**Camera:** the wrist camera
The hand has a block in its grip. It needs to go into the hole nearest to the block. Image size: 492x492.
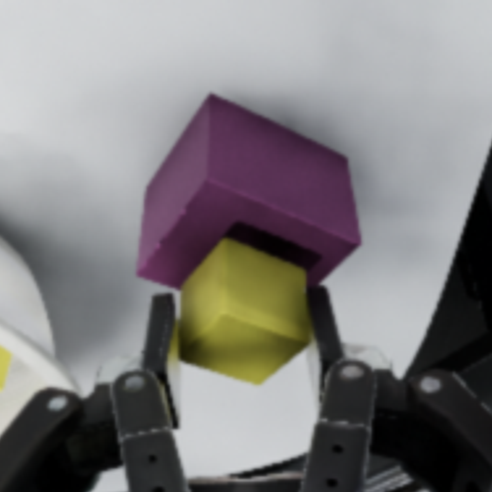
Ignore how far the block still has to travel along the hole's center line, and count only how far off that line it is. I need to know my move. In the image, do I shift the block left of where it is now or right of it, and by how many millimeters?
Right of it, 4 mm
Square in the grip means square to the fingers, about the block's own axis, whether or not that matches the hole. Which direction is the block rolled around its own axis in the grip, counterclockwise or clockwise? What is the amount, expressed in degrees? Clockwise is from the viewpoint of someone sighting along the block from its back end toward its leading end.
34° clockwise
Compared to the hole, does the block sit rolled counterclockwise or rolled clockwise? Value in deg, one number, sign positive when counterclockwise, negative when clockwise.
-1
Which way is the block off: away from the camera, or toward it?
away
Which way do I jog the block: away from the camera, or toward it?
toward
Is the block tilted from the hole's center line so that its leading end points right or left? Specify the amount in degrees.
1° right
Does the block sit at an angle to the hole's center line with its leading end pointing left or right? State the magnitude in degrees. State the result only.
1° right
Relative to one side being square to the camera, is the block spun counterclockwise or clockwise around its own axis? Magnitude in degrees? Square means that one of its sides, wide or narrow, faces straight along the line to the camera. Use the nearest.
31° clockwise
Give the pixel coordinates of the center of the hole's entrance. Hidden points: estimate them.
(255, 266)
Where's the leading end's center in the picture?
(242, 276)
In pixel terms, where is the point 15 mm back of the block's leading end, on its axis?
(242, 316)
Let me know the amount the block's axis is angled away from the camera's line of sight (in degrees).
51
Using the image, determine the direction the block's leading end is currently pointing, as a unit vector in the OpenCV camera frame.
[0.02, -0.81, 0.58]
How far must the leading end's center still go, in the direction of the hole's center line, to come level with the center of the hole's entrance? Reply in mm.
1 mm
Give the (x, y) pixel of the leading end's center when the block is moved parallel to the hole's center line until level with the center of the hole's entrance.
(242, 273)
